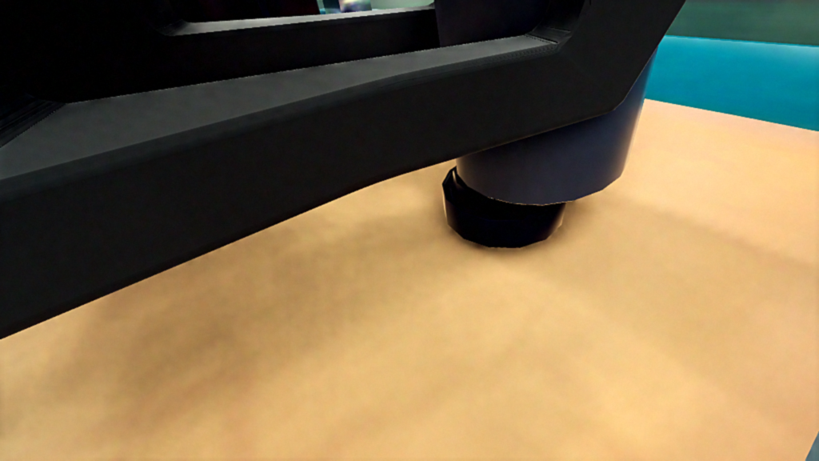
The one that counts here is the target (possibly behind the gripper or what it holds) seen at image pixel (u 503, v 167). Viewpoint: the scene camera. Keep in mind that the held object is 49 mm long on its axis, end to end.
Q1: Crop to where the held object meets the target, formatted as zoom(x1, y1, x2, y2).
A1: zoom(350, 0, 680, 330)
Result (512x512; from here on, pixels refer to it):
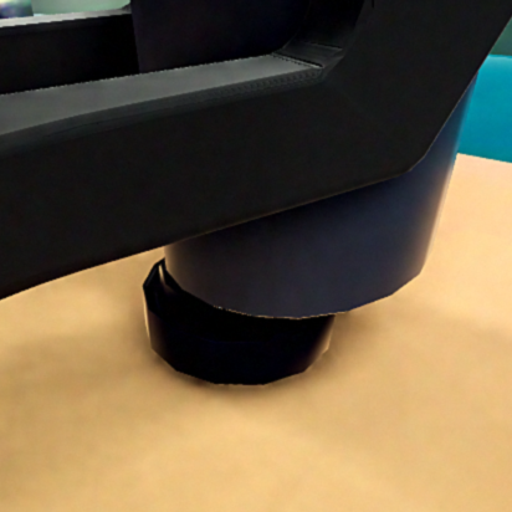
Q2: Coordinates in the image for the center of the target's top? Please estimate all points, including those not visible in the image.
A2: (238, 259)
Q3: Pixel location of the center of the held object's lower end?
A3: (286, 244)
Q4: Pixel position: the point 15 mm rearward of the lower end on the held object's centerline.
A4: (292, 120)
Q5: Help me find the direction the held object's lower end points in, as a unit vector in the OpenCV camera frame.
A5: [0.21, 0.72, 0.66]
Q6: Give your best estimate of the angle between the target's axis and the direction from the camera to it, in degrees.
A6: 59
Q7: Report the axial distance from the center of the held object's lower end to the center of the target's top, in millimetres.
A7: 1.6
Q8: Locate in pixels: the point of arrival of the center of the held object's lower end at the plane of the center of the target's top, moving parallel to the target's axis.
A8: (285, 255)
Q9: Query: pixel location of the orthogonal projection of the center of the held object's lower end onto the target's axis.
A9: (238, 248)
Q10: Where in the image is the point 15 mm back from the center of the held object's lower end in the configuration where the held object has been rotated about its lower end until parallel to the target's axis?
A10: (302, 118)
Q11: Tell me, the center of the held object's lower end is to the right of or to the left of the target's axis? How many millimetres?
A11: 5.7 mm right
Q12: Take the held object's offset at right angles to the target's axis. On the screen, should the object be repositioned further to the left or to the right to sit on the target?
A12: It should be repositioned further to the left.
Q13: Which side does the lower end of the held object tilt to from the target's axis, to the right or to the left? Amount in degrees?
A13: 4° right
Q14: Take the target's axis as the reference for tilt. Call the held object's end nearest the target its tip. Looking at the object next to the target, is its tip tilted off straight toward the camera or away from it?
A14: Its tip is tilted off away from the camera.
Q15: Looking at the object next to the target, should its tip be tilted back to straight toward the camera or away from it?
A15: Its tip should be tilted back toward the camera.
